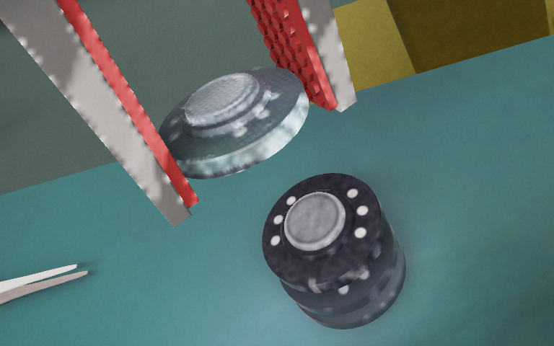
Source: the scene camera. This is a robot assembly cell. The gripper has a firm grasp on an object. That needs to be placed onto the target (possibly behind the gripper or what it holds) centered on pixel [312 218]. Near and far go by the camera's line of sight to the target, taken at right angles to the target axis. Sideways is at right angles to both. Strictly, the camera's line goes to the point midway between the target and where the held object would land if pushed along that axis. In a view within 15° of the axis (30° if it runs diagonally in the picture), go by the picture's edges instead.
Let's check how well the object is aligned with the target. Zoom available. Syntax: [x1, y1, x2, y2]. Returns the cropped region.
[110, 0, 430, 320]
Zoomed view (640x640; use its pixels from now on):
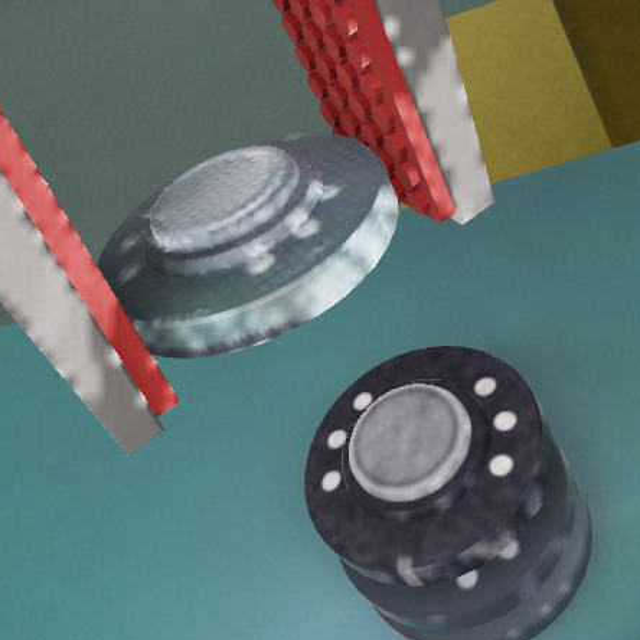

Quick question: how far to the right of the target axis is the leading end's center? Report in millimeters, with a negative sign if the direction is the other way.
-0.7

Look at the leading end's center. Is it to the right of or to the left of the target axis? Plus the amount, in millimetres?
left, 0.7 mm

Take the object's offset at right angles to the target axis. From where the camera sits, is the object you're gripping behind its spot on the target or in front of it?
Behind

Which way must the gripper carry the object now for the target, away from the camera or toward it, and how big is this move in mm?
Toward the camera, 4.1 mm.

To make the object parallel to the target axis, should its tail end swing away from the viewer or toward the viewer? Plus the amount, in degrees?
toward, 11°

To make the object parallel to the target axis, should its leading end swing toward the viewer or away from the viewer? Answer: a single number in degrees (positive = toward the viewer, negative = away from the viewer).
-11

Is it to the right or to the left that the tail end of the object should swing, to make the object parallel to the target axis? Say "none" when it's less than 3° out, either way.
left

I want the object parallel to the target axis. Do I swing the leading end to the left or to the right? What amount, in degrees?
right, 11°
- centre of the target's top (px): (405, 436)
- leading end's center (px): (253, 256)
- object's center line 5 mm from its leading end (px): (236, 222)
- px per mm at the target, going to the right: 7.2
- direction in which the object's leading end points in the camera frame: [0.35, 0.74, 0.57]
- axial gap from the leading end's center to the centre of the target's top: 39.4 mm
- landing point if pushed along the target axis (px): (386, 421)
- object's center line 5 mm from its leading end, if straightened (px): (232, 230)
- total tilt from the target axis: 15°
